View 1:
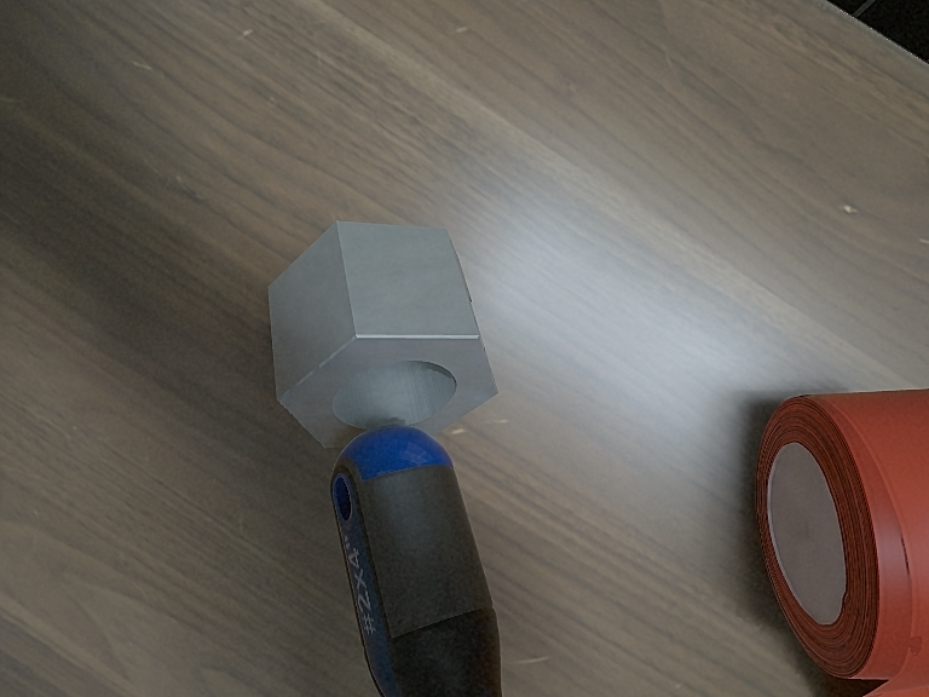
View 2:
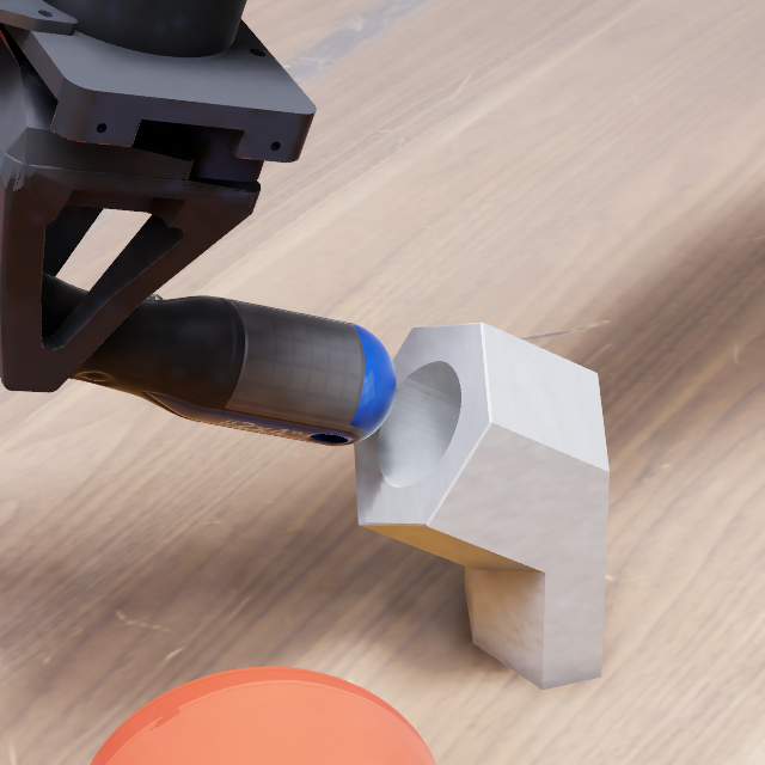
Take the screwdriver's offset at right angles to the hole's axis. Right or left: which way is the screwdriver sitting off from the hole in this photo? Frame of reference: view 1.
left

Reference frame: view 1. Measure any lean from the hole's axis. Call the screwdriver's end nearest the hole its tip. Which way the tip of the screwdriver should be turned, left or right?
It should be turned to the right.

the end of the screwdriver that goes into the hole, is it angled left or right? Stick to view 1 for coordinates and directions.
left

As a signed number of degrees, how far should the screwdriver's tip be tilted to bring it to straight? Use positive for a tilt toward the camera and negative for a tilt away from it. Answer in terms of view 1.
-10°

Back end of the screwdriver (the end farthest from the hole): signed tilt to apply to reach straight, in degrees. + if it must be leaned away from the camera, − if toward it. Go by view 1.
-10°

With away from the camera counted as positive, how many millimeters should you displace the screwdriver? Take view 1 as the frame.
1.6 mm

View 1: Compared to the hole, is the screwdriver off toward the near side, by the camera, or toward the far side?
Toward the near side, 1.6 mm.

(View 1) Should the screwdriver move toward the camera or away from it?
away
